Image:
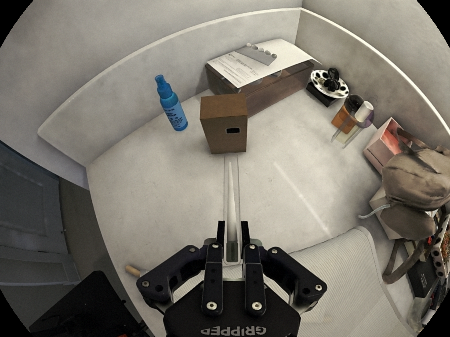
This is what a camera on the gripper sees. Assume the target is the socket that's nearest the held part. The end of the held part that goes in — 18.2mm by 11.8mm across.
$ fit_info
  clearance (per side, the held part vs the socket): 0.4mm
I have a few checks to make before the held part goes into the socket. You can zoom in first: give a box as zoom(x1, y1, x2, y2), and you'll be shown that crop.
zoom(190, 100, 300, 210)
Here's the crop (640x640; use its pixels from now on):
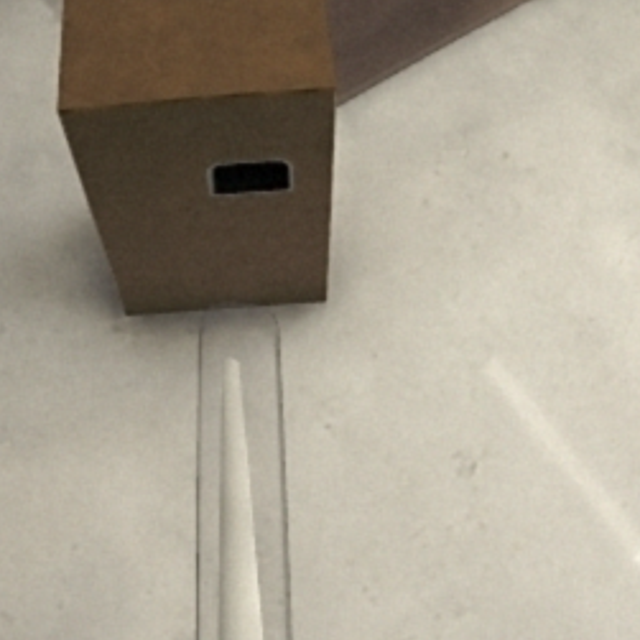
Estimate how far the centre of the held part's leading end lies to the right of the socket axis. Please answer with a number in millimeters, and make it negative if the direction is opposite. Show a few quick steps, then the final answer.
Leading end at (237, 313), socket at (250, 177)
Gap along the axis ≈ 32.4 mm
Pushed straight in, it lands at (230, 197)
Its miss has a component of 21.2 px to the left
Scale that way ≈ 4.1 px/mm
Offset = 21.2 / 4.1 = 5.2 mm
So: -5.2
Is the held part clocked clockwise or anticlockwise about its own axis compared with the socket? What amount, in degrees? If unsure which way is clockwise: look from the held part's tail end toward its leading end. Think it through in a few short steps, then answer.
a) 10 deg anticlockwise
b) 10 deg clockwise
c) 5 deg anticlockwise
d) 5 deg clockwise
Across its leading end, its midline runs from (208, 311) to (266, 314)
Matched to the socket, that would run from (208, 314) to (266, 311)
So it's rolled about 10° clockwise
So: b
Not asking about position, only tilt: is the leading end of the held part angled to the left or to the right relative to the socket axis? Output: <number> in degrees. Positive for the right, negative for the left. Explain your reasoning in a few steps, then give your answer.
Leading end at (237, 313)
50 mm back along its center line: (241, 505)
If it were straight, that would be at (249, 520)
The difference has a component of 6.1 px to the left
At about 4.76 px/mm, that's 6.1 / 4.76 = 1.3 mm
Its tail end leans asin(1.3 / 50) = 1° that way, so its leading end points to the right
So: 1
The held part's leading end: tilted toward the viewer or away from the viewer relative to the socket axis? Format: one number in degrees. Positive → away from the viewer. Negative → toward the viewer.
11
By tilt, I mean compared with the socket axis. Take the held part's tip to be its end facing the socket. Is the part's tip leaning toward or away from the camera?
It's leaning away from the camera.
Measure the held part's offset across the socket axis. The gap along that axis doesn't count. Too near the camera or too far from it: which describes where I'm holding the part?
Too far from it.
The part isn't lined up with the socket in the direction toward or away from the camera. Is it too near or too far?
Too far
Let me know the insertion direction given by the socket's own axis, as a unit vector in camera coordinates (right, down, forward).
[-0.04, -0.92, 0.39]
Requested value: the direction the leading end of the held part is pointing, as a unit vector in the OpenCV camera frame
[0.00, -0.84, 0.55]
